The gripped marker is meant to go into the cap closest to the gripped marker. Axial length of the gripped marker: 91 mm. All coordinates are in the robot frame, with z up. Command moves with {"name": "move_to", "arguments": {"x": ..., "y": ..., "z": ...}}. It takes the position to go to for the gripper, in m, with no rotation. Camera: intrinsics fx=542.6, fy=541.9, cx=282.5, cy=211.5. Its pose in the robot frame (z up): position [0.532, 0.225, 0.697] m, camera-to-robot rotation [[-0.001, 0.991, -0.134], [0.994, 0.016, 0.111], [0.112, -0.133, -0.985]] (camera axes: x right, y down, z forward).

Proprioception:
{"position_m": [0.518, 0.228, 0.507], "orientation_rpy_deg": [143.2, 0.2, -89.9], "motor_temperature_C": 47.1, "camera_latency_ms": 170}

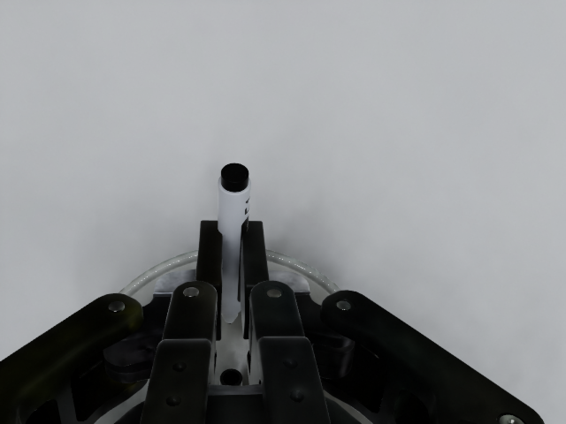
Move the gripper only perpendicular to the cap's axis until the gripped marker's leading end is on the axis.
{"name": "move_to", "arguments": {"x": 0.522, "y": 0.229, "z": 0.511}}
